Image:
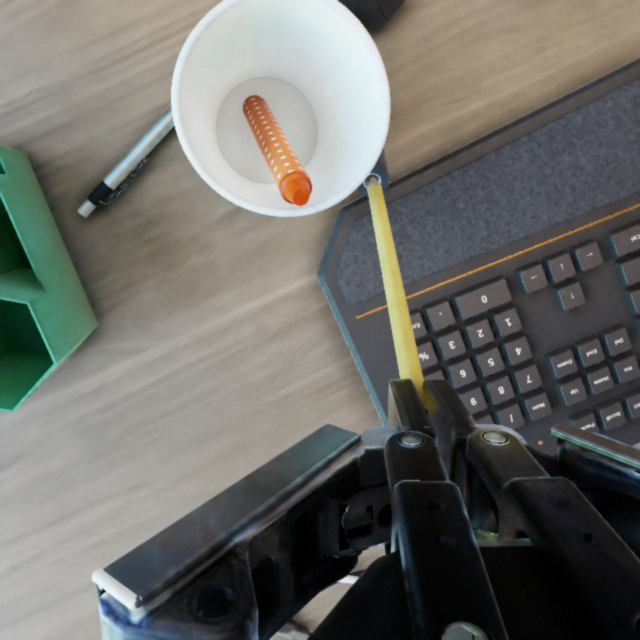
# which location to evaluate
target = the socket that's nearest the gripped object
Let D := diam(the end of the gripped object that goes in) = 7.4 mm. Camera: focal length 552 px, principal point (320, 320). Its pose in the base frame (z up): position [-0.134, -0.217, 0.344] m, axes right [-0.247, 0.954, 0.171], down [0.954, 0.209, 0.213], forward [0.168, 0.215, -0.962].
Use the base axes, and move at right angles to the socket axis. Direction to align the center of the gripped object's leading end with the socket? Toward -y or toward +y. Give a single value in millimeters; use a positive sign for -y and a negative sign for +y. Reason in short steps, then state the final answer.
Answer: Move to the right ≈ -0.3 mm, along [-0.39, 0.88, 0.26]
Move further from the camera ≈ 7.5 mm, along [0.73, 0.47, -0.49]
y: -0.3 × 0.88 + 7.5 × 0.47 = 3.3 mm
So: -3.3
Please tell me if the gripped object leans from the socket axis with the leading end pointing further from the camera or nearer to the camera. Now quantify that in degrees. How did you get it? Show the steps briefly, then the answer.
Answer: If it were straight, the gripped object would be seen about 31° from end-on
It's seen about 27° from end-on
Its back end leans 31 - 27 = 4° nearer to the camera, so its leading end points further from the camera
So: further, 4°
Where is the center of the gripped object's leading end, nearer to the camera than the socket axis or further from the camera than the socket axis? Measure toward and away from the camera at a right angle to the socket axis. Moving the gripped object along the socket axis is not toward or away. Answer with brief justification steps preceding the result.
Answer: Leading end at (371, 174), socket at (372, 181)
Gap along the axis ≈ 5.8 mm
Pushed straight in, it lands at (371, 168)
Its miss has a component of 12.6 px nearer to the camera
Scale that way ≈ 1.68 px/mm
Offset = 12.6 / 1.68 = 7.5 mm
So: nearer
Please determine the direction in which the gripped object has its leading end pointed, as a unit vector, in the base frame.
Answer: [-0.49, 0.01, -0.87]
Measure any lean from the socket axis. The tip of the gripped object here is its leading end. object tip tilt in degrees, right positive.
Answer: -2
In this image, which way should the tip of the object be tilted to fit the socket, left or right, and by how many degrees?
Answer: Right, 2 degrees
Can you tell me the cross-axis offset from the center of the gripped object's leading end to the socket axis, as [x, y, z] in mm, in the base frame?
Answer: [5.6, 3.2, -3.8]
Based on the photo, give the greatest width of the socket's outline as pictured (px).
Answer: 16 px
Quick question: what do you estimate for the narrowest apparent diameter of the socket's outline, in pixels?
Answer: 14 px
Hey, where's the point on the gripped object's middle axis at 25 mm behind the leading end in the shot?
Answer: (376, 198)
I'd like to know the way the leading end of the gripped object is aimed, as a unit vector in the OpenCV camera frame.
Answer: [-0.02, -0.65, 0.76]
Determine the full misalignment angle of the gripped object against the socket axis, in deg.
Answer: 4°
